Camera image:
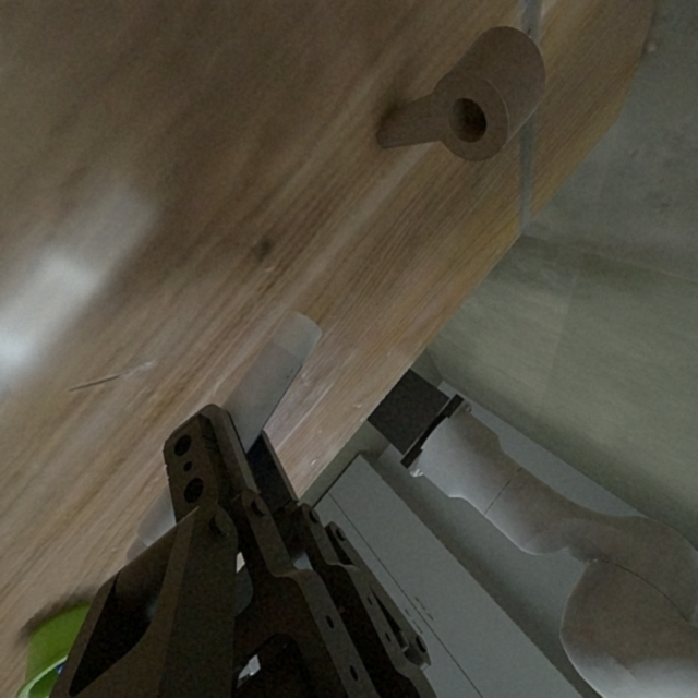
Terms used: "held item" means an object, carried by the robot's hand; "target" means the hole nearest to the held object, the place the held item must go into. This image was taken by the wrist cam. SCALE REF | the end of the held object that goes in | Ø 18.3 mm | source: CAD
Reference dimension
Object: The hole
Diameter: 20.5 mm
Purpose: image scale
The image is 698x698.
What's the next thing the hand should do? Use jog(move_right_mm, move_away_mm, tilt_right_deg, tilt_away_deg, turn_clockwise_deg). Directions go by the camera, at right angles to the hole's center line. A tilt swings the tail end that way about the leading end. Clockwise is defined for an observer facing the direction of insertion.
jog(-3.9, 2.3, -6, 18, 0)
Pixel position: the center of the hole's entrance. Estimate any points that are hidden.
[466, 121]
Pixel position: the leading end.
[304, 323]
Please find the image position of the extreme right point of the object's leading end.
[321, 334]
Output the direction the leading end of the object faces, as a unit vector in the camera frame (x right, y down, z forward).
[0.48, -0.82, 0.32]
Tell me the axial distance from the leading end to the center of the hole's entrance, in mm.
121 mm
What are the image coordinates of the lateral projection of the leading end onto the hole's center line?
[298, 317]
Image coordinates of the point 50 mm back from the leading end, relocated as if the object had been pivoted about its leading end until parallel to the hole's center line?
[230, 409]
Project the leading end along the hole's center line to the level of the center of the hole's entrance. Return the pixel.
[475, 124]
